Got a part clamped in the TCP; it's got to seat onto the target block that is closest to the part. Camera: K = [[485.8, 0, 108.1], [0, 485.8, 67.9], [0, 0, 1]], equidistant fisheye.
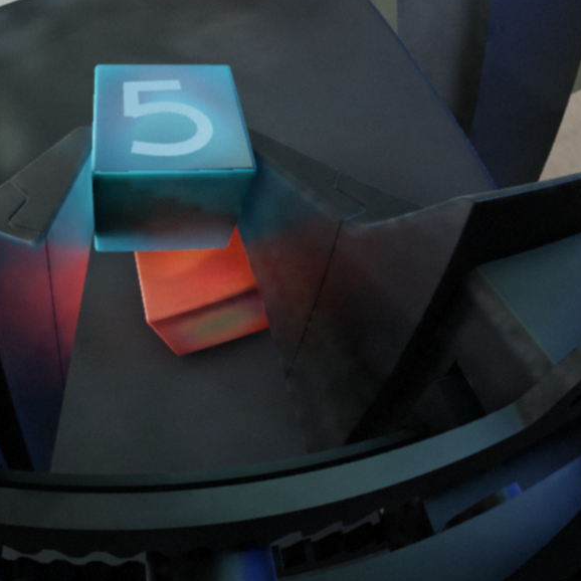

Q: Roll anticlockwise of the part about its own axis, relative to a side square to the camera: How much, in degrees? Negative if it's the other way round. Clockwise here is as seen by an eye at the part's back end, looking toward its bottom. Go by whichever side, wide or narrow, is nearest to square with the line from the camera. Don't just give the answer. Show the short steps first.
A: Across its bottom, its midline runs from (96, 198) to (219, 196)
Square to the camera, that would run from (97, 189) to (219, 204)
So it's rolled about 10° anticlockwise
Answer: 10

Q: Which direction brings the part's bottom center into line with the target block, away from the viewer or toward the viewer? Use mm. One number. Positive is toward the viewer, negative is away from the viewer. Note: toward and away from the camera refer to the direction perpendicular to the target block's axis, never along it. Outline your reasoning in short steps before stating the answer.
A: Bottom at (158, 198), target block at (192, 254)
Gap along the axis ≈ 16.3 mm
Pushed straight on, it lands at (176, 232)
Its miss has a component of 27.2 px away from the viewer
Scale that way ≈ 3.13 px/mm
Offset = 27.2 / 3.13 = 8.7 mm
Answer: 8.7

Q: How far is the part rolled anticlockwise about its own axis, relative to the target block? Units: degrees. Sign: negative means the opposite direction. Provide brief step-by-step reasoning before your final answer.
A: Across its bottom, its midline runs from (96, 198) to (219, 196)
Matched to the target block, that would run from (97, 204) to (217, 190)
So it's rolled about 7° clockwise
Answer: -7

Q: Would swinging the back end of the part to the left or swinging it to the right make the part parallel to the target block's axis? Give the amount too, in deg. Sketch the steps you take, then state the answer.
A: Bottom at (158, 198)
20 mm back along its center line: (165, 144)
If it were straight, that would be at (131, 144)
The difference has a component of 30.7 px to the right
At about 4.71 px/mm, that's 30.7 / 4.71 = 6.5 mm
Its back end leans asin(6.5 / 20) = 19° that way, so its bottom points to the left
Answer: left, 19°

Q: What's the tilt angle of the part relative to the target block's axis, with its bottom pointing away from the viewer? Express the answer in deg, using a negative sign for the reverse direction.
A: 10

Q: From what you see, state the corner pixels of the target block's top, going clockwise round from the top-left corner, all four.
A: (129, 226), (232, 191), (266, 284), (145, 322)

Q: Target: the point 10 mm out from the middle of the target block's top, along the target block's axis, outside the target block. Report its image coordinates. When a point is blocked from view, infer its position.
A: (182, 235)

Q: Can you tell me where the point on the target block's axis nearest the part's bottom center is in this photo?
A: (175, 221)
